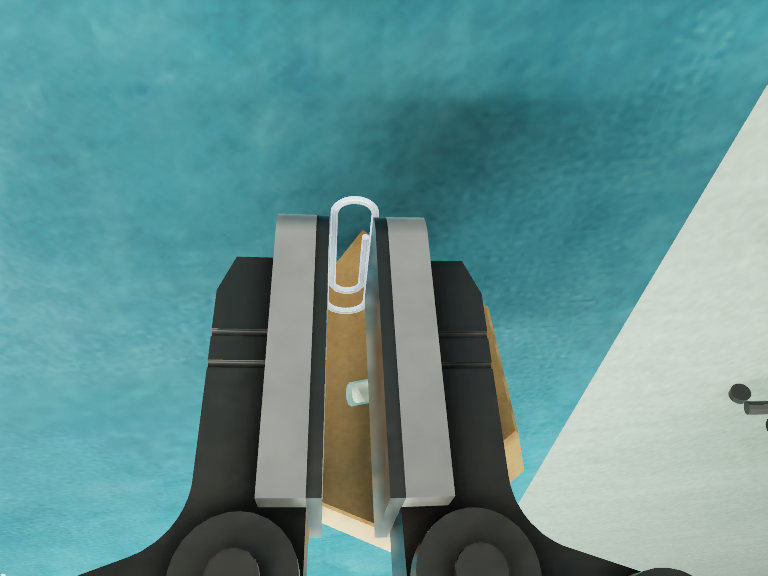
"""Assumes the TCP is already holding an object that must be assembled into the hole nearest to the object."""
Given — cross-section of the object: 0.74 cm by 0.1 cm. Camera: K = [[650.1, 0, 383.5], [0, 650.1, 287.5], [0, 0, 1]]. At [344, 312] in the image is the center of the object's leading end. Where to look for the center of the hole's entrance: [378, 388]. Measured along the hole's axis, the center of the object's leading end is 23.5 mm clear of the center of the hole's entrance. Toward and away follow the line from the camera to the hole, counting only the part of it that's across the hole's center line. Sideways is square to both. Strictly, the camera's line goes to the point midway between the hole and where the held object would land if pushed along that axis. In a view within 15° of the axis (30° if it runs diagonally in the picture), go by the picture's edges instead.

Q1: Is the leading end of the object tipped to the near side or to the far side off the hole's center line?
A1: far side
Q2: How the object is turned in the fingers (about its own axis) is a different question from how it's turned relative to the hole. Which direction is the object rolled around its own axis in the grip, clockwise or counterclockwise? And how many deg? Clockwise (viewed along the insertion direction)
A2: clockwise, 1 degree
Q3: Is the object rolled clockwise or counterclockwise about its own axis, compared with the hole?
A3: clockwise
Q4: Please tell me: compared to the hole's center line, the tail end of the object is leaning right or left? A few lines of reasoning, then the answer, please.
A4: Leading end at [344, 312]
20 mm back along its center line: [349, 236]
If it were straight, that would be at [305, 233]
The difference has a component of 38.0 px right
At about 7.24 px/mm, that's 38.0 / 7.24 = 5.2 mm
Its tail end leans asin(5.2 / 20) = 15° that way, so its leading end points left
So: right
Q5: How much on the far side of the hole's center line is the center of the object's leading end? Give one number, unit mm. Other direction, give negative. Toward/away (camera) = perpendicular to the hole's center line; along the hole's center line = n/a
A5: 1.9
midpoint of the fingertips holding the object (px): [349, 295]
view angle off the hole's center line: 30 degrees
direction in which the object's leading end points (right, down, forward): [-0.08, 0.56, 0.83]
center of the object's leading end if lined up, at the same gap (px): [345, 322]
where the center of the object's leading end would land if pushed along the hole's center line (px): [378, 379]
